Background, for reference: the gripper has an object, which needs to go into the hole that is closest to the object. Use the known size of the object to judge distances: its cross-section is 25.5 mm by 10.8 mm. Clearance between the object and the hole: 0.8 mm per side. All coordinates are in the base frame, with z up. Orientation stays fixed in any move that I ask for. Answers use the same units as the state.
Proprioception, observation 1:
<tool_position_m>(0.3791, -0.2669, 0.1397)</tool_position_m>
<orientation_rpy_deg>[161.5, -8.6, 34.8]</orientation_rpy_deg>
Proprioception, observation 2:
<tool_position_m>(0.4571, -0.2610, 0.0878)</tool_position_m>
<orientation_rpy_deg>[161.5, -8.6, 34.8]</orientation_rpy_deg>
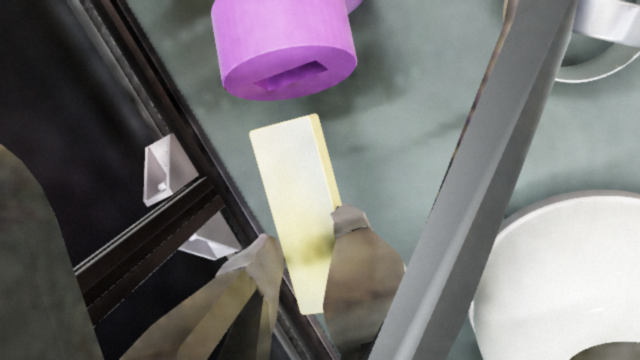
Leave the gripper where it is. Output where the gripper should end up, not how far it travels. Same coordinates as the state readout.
(0.4571, -0.2610, 0.0878)
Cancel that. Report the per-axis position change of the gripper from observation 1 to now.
(0.0780, 0.0059, -0.0519)
